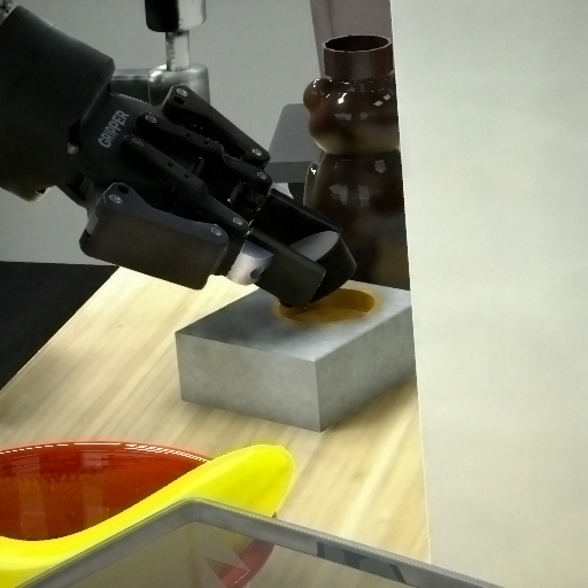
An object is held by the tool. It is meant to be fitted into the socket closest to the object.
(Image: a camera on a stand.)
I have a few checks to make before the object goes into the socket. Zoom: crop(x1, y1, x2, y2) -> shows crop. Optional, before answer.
crop(180, 200, 390, 410)
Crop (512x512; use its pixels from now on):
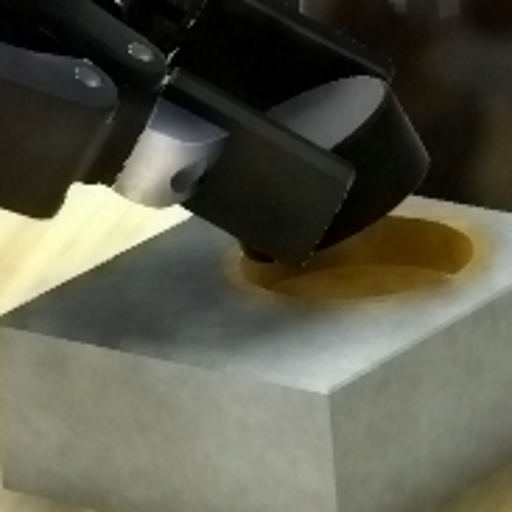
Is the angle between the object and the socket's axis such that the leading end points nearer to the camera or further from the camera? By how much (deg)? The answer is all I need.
1° further
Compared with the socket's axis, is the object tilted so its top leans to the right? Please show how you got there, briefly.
Leading end at [336, 205]
10 mm back along its center line: [312, 160]
If it were straight, that would be at [332, 154]
The difference has a component of 20.8 px to the left
At about 5.4 px/mm, that's 20.8 / 5.4 = 3.9 mm
Its top leans asin(3.9 / 10) = 23° that way, so its leading end points to the right
So: No
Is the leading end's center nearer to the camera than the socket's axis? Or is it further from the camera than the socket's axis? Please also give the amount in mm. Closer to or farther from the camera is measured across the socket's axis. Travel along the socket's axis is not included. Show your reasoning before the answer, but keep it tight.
Leading end at [336, 205], socket at [356, 256]
Gap along the axis ≈ 10.5 mm
Pushed straight in, it lands at [340, 257]
Its miss has a component of 0.1 px nearer to the camera
Scale that way ≈ 1.87 px/mm
Offset = 0.1 / 1.87 = 0.1 mm
So: 0.1 mm nearer
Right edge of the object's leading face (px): [430, 160]
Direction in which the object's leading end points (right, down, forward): [0.45, 0.83, 0.33]
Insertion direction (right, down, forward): [0.07, 0.94, 0.34]
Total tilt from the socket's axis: 23°
